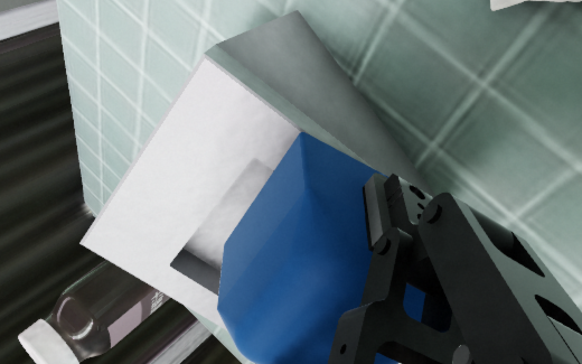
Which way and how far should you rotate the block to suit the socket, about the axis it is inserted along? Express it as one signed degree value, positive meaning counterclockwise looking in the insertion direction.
-6°

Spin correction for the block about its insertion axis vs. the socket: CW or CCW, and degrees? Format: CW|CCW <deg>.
CW 6

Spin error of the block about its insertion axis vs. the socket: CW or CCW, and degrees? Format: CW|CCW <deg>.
CCW 6

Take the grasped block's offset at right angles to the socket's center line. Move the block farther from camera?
Yes

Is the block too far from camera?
No

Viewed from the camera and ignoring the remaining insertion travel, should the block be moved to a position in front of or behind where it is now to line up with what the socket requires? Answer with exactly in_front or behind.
behind

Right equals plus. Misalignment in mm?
22.3 mm

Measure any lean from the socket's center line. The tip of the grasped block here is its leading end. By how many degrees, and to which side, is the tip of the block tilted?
6° to the left

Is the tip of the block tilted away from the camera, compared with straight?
No
